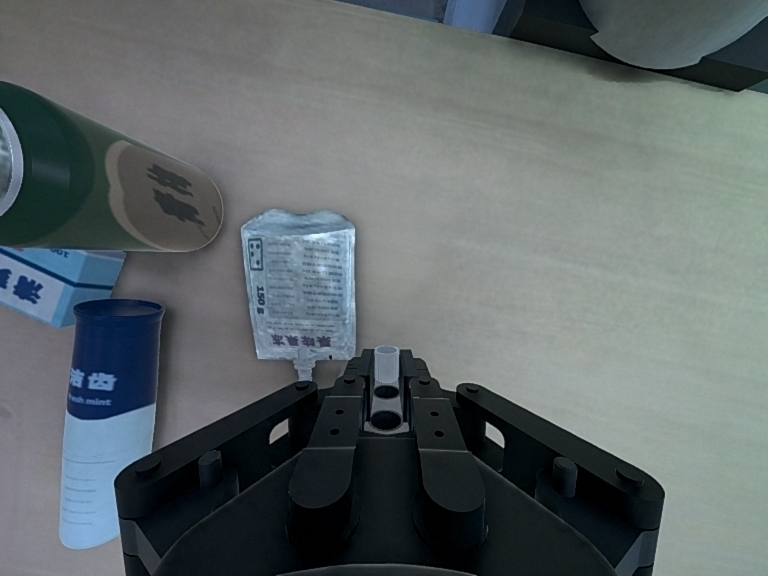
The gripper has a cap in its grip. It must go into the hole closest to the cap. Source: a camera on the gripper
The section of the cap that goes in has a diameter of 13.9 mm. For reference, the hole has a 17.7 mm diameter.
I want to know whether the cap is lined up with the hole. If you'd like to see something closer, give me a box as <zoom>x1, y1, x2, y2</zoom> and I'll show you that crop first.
<zoom>310, 330, 440, 460</zoom>
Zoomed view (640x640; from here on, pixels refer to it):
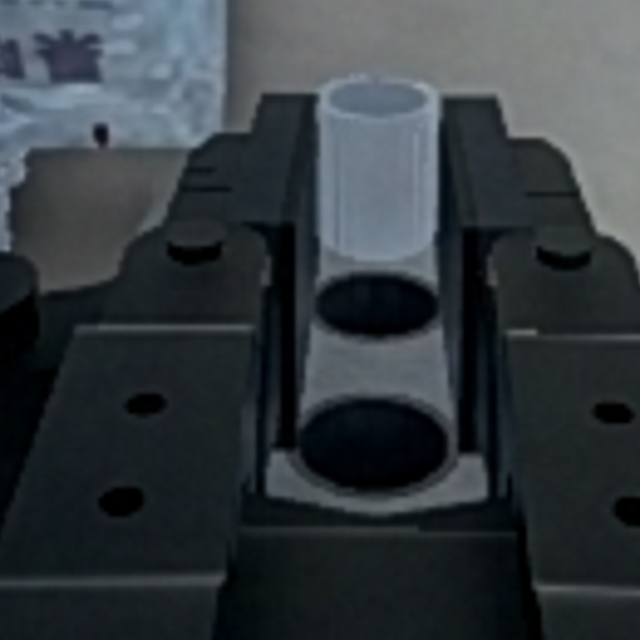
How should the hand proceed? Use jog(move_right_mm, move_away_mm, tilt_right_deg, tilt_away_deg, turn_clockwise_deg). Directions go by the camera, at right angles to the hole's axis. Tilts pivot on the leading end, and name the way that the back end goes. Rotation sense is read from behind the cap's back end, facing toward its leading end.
jog(-0.1, -3.7, 0, 0, 0)
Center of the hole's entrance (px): [373, 442]
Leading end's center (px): [375, 238]
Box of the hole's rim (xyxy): [295, 398, 450, 491]
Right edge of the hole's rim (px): [450, 443]
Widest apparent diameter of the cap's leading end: 120 px
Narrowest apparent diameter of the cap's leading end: 55 px
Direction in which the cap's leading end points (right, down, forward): [-0.01, 0.99, 0.12]
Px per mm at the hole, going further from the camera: 5.2
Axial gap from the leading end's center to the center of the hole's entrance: 23 mm
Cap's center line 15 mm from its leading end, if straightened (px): [377, 114]
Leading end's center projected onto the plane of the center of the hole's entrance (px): [373, 423]
